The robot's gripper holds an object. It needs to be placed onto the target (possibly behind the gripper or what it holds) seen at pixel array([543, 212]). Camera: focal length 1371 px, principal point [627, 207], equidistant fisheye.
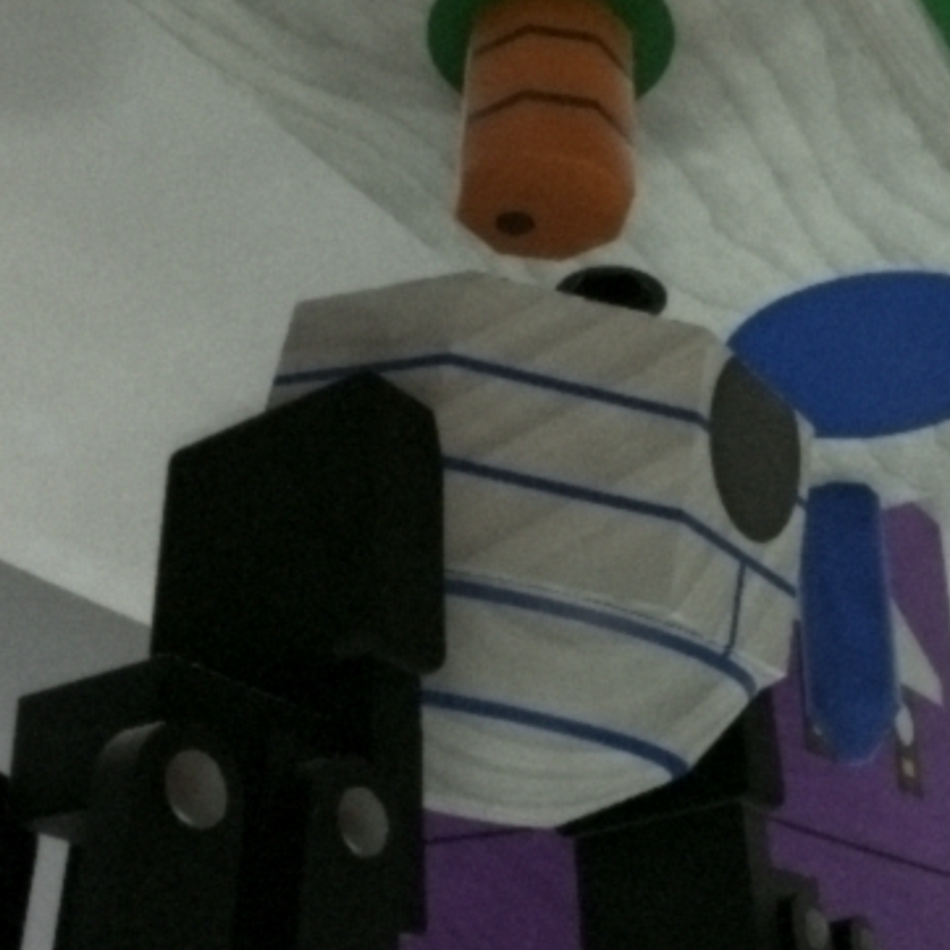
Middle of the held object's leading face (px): [541, 404]
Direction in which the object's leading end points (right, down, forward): [0.15, -0.84, 0.52]
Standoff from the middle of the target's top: 21.1 mm
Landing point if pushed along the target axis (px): [546, 187]
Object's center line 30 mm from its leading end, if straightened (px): [536, 795]

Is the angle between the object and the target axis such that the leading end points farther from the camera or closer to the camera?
Closer

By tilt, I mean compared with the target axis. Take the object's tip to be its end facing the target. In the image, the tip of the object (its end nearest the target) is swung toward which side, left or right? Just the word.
right

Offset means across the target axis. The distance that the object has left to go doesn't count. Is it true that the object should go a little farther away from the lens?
Yes
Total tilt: 12°
